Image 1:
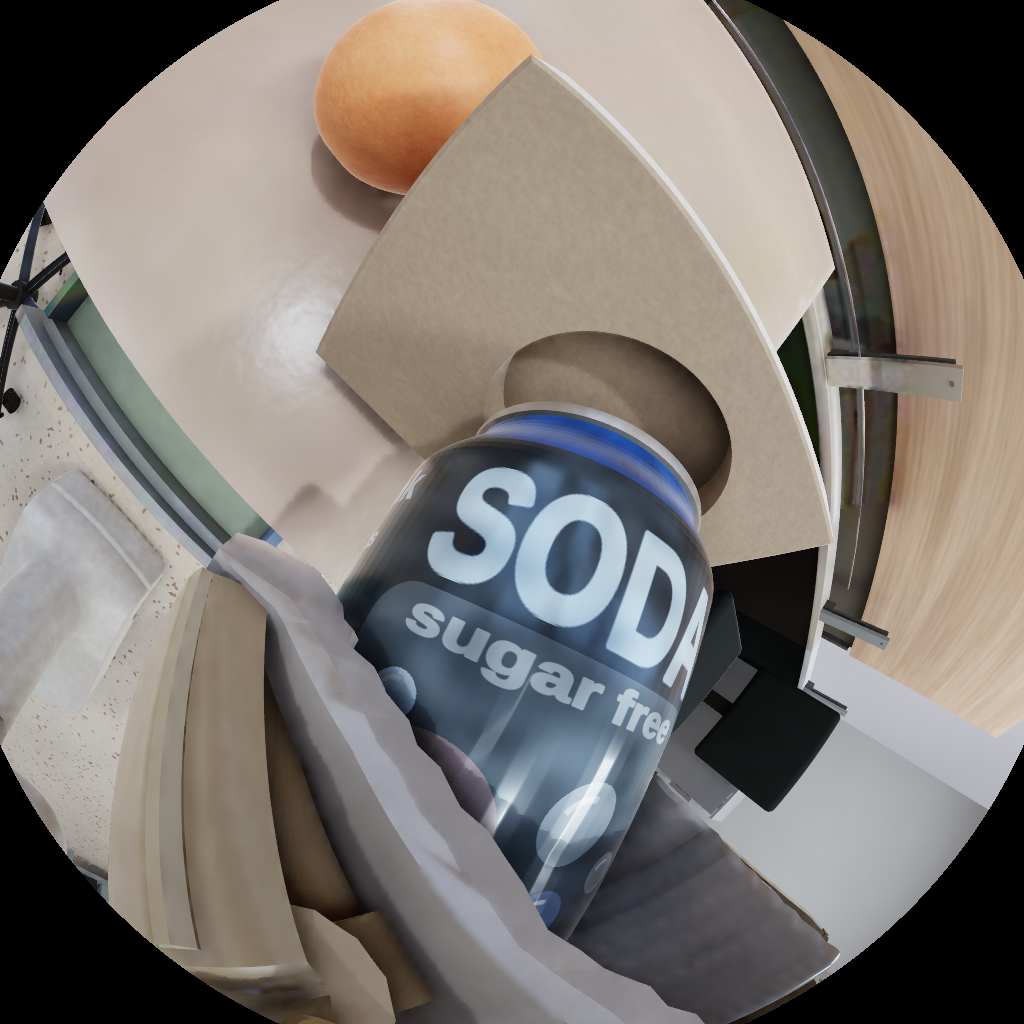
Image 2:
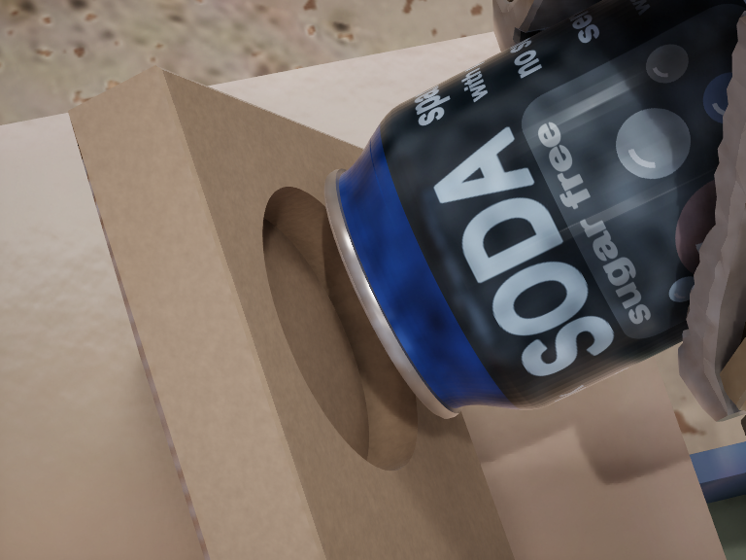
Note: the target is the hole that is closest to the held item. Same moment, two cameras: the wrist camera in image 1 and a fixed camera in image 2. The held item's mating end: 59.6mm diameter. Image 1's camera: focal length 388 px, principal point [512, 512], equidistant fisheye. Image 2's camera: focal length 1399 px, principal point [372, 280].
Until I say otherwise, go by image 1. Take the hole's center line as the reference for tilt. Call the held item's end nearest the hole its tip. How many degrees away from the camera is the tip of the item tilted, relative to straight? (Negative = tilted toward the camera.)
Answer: -8°
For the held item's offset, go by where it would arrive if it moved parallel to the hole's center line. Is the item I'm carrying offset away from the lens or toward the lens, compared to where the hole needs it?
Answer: It's offset away from the lens.
